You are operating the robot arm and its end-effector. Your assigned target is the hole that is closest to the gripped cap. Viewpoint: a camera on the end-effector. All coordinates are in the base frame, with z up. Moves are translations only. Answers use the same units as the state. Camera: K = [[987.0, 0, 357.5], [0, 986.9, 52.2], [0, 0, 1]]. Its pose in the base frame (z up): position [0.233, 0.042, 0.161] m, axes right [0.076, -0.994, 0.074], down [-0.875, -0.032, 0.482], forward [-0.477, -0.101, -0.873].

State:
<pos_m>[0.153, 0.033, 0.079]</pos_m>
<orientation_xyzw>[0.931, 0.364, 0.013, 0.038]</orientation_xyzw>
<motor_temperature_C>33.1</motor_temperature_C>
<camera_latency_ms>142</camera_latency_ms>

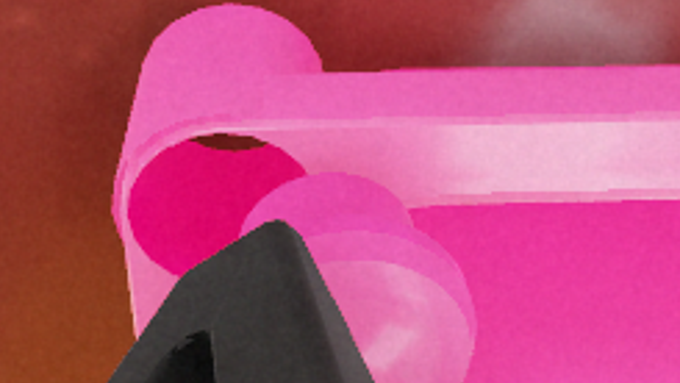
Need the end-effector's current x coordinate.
0.153
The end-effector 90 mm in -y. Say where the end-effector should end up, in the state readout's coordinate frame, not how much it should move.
[0.153, -0.057, 0.079]
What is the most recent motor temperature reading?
33.1 C
